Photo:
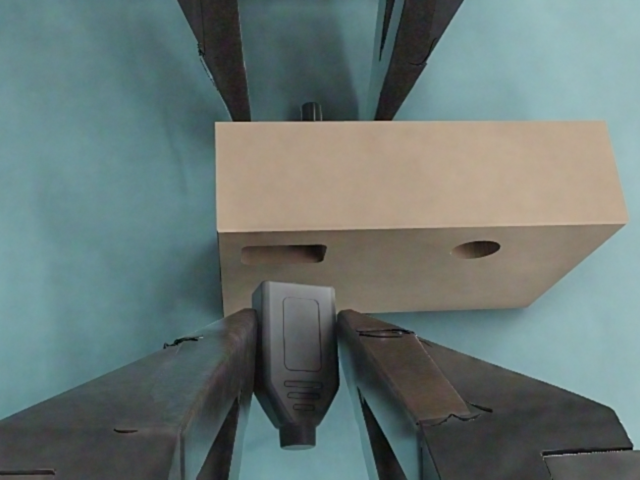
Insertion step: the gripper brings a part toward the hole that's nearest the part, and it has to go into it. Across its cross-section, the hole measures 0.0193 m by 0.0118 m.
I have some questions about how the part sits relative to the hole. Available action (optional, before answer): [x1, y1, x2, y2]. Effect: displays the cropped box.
[110, 180, 410, 480]
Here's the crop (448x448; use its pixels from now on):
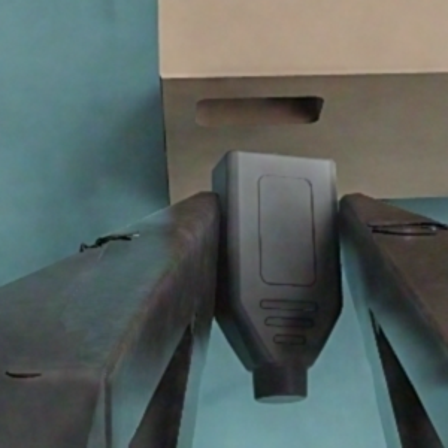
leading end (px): (273, 162)
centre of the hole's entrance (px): (259, 111)
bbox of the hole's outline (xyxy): [196, 95, 325, 126]
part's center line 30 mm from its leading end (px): (279, 362)
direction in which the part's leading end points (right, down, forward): [-0.05, -0.91, 0.42]
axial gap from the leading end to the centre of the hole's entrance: 8.2 mm
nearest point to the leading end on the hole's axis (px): (261, 162)
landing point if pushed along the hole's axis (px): (270, 112)
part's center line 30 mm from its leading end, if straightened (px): (284, 364)
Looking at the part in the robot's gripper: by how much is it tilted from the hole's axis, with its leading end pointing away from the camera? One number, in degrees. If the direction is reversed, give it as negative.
3
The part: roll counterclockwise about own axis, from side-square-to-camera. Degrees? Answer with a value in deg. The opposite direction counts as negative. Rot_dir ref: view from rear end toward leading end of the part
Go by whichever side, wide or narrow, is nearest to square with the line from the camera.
-20
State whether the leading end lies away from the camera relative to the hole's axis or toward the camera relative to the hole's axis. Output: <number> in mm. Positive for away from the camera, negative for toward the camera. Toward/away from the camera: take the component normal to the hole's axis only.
0.5
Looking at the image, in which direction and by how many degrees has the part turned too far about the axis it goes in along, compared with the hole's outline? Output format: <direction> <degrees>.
clockwise 15
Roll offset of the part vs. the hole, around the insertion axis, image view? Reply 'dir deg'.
cw 15
